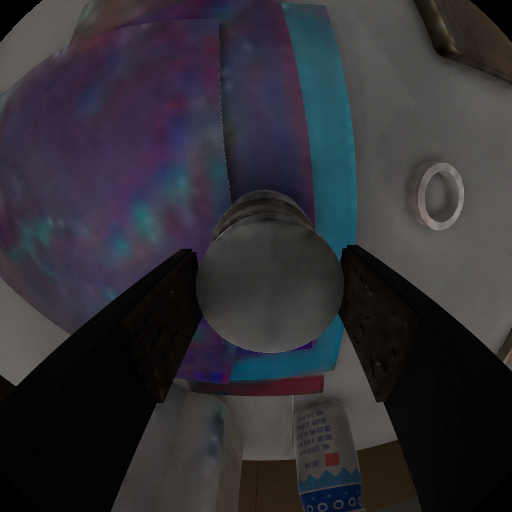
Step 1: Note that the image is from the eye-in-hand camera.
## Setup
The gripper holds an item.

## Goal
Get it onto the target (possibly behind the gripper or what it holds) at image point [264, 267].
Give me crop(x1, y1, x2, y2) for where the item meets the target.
crop(150, 160, 390, 400)
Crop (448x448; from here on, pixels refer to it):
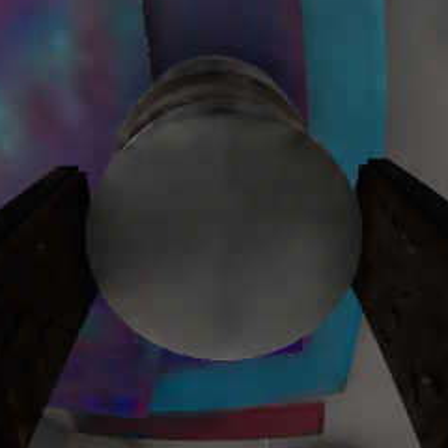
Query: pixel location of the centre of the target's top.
(213, 200)
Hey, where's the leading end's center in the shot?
(223, 220)
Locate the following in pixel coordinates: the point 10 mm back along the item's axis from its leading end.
(223, 241)
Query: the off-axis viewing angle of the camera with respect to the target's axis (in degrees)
25
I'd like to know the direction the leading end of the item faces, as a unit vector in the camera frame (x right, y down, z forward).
[0.05, -0.31, 0.95]
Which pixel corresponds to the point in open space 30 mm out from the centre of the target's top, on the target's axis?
(210, 284)
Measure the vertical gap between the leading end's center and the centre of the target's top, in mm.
4.9
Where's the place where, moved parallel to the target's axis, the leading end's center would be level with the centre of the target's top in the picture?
(223, 209)
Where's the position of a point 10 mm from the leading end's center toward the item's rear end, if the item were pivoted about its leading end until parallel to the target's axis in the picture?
(224, 245)
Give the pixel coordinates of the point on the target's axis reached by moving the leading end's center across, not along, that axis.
(212, 210)
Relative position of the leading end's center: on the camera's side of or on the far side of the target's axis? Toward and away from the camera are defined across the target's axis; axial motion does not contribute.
far side
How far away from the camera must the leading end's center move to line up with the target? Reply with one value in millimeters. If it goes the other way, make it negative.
-2.2
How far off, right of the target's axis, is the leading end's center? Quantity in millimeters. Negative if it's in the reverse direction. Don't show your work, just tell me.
2.2
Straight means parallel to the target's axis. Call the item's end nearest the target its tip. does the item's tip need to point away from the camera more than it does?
no
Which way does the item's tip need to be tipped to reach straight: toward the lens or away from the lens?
Toward the lens, by 4°.
